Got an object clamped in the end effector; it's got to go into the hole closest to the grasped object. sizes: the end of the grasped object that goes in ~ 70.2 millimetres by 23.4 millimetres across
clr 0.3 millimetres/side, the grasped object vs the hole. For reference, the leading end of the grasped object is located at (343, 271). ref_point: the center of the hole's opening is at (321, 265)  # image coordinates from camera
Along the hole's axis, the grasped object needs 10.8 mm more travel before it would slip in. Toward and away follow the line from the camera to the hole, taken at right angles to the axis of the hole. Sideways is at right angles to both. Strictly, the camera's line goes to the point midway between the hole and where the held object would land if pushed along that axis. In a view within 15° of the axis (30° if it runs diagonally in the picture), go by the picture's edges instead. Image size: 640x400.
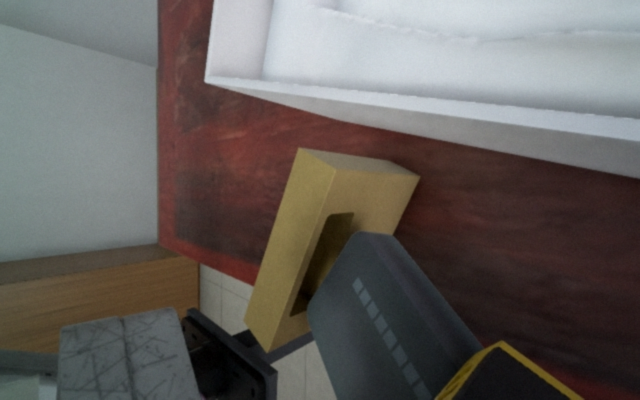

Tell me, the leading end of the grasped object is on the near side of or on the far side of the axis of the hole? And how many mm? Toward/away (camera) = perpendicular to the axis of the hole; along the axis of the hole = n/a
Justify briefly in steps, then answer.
Leading end at (343, 271), hole at (321, 265)
Gap along the axis ≈ 10.8 mm
Pushed straight in, it lands at (330, 260)
Its miss has a component of 3.4 px to the far side
Scale that way ≈ 0.8 px/mm
Offset = 3.4 / 0.8 = 4.2 mm
Final answer: far side, 4.2 mm
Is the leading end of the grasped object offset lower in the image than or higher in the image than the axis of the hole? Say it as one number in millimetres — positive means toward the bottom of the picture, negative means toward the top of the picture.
-6.0
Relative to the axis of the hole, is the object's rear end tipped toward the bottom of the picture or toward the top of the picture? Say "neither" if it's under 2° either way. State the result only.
down
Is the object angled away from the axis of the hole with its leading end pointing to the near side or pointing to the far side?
far side
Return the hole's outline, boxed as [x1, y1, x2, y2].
[288, 211, 355, 318]
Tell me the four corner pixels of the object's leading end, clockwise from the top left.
(353, 228), (385, 232), (334, 304), (304, 306)
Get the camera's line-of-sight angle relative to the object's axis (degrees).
58°
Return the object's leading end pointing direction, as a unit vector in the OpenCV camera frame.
[-0.36, -0.59, 0.72]
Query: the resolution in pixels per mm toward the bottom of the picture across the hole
1.7
